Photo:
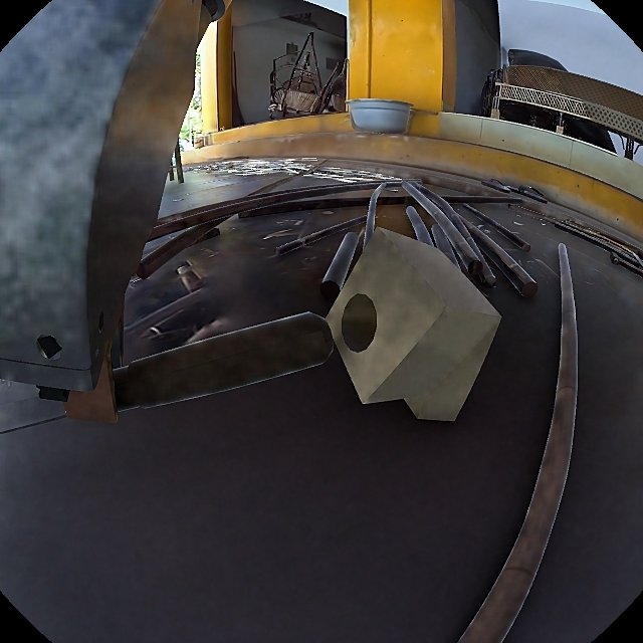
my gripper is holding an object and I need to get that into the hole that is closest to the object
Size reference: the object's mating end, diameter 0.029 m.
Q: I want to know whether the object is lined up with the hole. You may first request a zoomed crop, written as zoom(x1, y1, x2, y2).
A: zoom(190, 180, 490, 480)
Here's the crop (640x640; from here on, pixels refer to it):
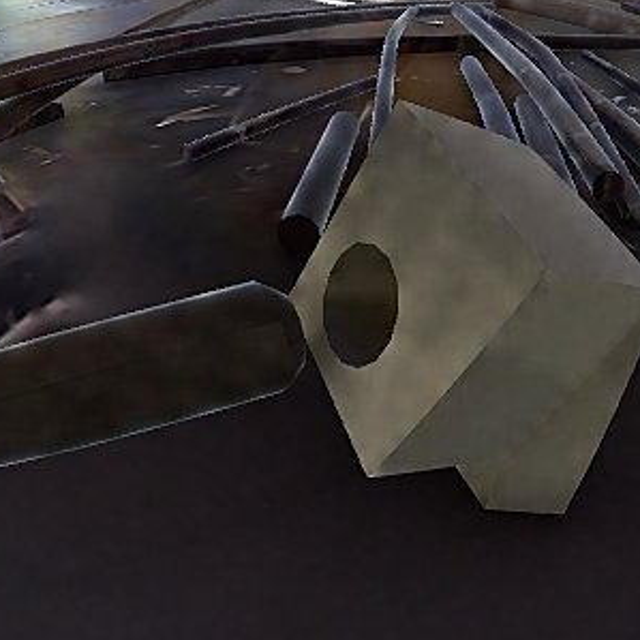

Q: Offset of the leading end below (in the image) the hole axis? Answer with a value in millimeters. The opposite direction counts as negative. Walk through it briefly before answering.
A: Leading end at (290, 330), hole at (357, 304)
Gap along the axis ≈ 14.4 mm
Pushed straight in, it lands at (336, 332)
Its miss has a component of 29.4 px toward the bottom of the picture
Scale that way ≈ 3.83 px/mm
Offset = 29.4 / 3.83 = 7.7 mm
Final answer: 7.7

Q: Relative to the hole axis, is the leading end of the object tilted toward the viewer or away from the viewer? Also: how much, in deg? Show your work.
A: If it were straight, the object would be seen about 60° from end-on
It's seen about 72° from end-on
Its rear end leans 72 - 60 = 12° away from the viewer, so its leading end points toward the viewer
Final answer: 12 degrees toward

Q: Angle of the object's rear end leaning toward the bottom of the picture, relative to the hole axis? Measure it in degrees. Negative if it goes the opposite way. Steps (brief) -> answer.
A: Leading end at (290, 330)
50 mm back along its center line: (97, 382)
If it were straight, that would be at (95, 319)
The difference has a component of 66.5 px toward the bottom of the picture
At about 4.33 px/mm, that's 66.5 / 4.33 = 15.4 mm
Its rear end leans asin(15.4 / 50) = 18° that way, so its leading end points toward the top of the picture
Final answer: 18

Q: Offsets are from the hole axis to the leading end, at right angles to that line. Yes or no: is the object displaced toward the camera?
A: No

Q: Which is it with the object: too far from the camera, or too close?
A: Too far from the camera, 8.7 mm.
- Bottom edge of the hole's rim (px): (353, 368)
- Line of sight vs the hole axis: 53 degrees
